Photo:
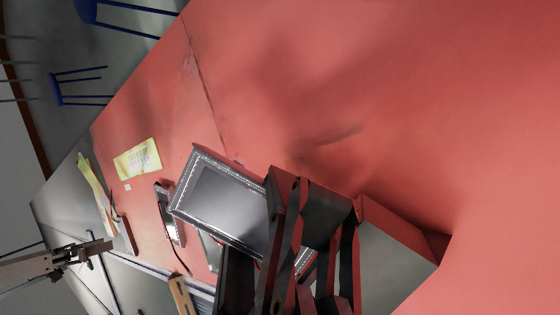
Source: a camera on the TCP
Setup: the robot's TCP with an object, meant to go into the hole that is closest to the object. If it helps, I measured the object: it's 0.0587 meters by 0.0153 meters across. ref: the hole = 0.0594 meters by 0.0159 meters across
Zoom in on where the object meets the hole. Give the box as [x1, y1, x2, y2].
[120, 5, 430, 315]
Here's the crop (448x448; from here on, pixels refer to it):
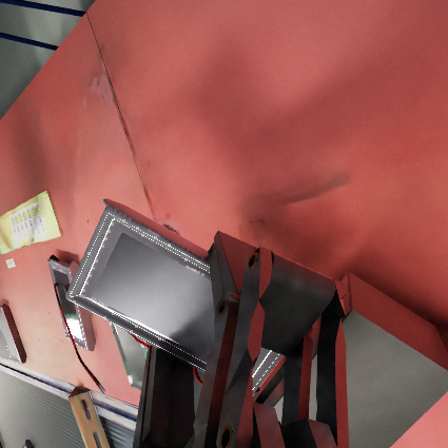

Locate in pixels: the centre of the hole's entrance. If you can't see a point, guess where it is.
(279, 375)

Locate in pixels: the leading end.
(285, 355)

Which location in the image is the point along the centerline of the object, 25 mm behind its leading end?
(244, 332)

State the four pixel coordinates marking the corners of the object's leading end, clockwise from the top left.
(315, 313), (316, 319), (258, 394), (258, 388)

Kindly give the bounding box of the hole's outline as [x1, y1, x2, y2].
[248, 332, 310, 419]

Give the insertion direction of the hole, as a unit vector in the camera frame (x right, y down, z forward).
[0.84, 0.54, -0.09]

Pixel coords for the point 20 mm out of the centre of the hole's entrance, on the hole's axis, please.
(246, 353)

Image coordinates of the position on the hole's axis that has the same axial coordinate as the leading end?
(276, 372)

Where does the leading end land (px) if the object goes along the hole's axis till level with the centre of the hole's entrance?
(289, 357)

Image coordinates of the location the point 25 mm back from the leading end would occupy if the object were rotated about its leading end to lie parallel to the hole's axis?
(245, 328)

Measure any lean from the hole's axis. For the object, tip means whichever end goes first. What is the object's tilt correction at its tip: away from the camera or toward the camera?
The tip needs 8° toward the camera.

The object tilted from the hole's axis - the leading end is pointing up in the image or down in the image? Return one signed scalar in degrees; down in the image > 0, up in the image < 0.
-5

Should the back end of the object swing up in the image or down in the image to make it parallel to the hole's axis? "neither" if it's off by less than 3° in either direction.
up

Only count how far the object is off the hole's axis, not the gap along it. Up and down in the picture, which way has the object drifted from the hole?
Up

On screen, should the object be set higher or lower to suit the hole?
lower

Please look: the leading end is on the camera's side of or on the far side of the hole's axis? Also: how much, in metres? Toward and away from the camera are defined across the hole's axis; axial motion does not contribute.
Can't tell exactly from this view: probably between 0.0020 m to the camera's side and 0.0080 m to the far side. A closer look or another angle would help.
